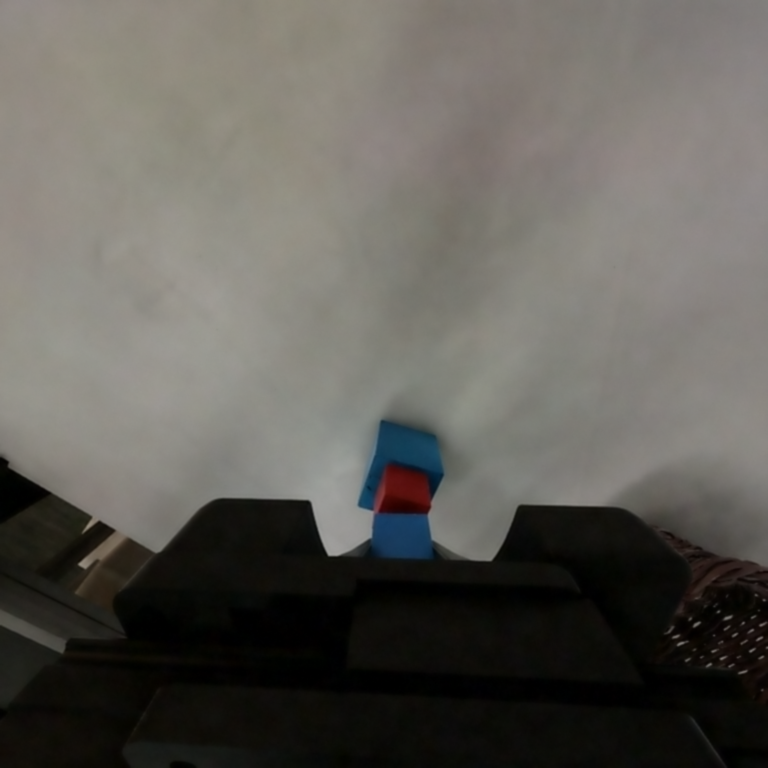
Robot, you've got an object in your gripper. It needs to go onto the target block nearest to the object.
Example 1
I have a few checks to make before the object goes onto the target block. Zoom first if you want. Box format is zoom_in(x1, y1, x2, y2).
zoom_in(340, 480, 450, 590)
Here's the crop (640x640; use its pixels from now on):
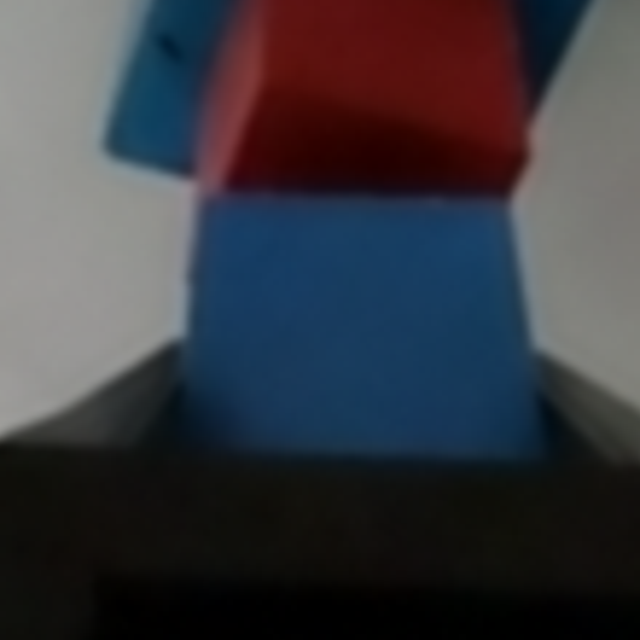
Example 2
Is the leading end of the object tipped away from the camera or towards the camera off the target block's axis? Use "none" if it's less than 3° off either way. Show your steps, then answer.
If it were straight, the object would be seen about 50° from end-on
It's seen about 44° from end-on
Its tail end leans 50 - 44 = 6° towards the camera, so its leading end points away from the camera
Answer: Away
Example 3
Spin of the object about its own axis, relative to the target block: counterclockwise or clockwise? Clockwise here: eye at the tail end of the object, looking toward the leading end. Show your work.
Across its leading end, its midline runs from [201, 316] to [506, 324]
Matched to the target block, that would run from [207, 278] to [498, 362]
So it's rolled about 18° counterclockwise
Answer: Counterclockwise
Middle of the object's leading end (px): [353, 320]
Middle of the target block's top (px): [353, 225]
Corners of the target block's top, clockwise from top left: [261, 79], [537, 156], [440, 361], [180, 290]
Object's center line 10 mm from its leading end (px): [354, 408]
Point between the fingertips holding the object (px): [340, 387]
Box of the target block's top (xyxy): [180, 79, 537, 361]
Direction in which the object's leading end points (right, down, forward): [0.05, -0.25, 0.97]
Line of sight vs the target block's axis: 47°
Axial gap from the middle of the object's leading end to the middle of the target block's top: 10.8 mm
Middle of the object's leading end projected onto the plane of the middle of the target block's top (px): [353, 227]
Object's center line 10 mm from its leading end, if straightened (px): [353, 417]
